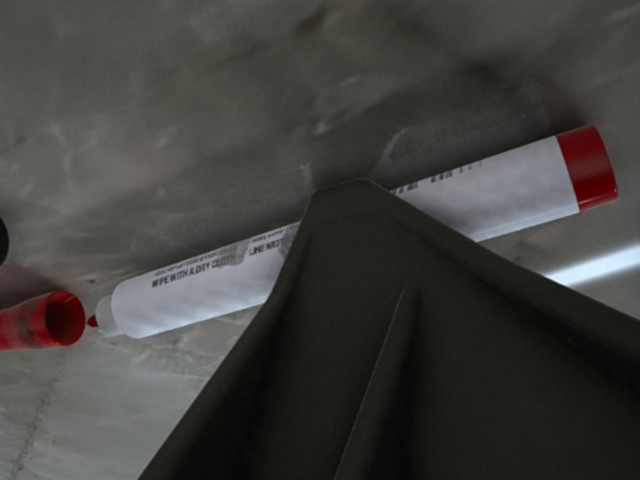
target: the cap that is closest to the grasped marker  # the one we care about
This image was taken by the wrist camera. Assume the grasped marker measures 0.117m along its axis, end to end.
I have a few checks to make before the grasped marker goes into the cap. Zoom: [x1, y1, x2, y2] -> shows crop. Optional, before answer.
[20, 190, 220, 390]
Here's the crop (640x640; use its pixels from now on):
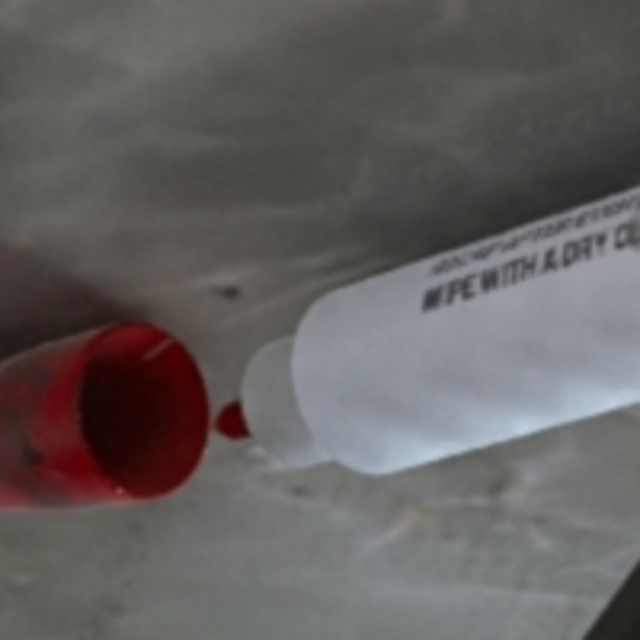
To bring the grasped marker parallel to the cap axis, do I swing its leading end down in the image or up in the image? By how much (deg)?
Up, 4.3°
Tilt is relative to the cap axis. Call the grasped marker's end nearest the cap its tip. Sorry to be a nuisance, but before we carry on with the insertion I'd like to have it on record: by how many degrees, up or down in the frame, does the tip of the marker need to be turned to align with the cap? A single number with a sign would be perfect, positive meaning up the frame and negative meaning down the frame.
+4.3°
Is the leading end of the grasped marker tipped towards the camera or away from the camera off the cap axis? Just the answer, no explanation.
Away
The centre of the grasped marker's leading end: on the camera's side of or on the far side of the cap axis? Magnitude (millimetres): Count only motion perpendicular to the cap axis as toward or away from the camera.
Camera's side, 0.5 mm
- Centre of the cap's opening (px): (145, 409)
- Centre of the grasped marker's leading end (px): (215, 427)
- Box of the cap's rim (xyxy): [78, 329, 206, 491]
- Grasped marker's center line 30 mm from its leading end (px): (525, 330)
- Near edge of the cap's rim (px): (79, 422)
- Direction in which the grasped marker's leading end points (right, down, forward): [-0.88, 0.28, 0.39]
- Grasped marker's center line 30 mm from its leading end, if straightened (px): (548, 358)
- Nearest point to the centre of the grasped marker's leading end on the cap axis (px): (214, 394)
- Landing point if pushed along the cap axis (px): (146, 441)
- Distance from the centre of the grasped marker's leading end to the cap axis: 2.5 mm
